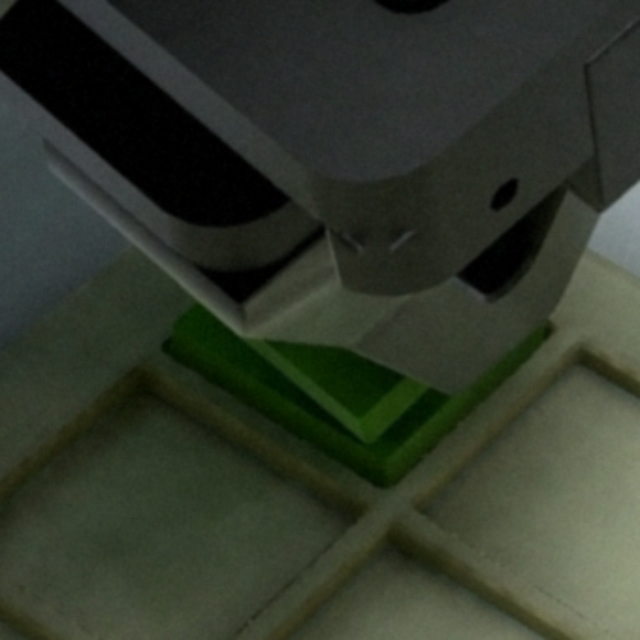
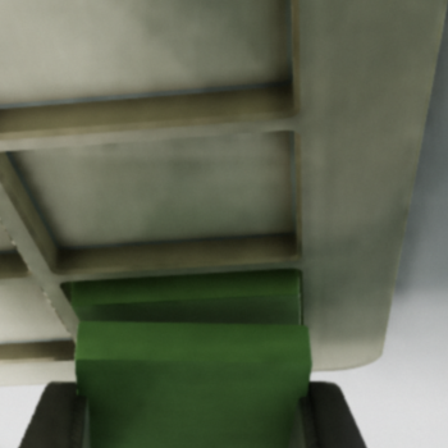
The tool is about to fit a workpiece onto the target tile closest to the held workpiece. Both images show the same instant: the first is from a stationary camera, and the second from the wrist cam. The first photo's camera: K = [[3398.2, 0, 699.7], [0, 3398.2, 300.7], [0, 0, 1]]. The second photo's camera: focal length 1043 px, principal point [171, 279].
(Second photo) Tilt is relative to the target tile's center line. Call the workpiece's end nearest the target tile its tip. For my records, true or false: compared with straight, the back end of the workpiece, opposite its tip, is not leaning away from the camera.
True
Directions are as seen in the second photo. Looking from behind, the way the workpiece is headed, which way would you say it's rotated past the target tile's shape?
Clockwise.
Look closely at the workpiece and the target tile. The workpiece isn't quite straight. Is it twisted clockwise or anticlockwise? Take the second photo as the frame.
clockwise
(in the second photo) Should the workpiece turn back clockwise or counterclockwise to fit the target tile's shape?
counterclockwise
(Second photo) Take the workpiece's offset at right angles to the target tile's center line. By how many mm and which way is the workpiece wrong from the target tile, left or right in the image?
0.8 mm left
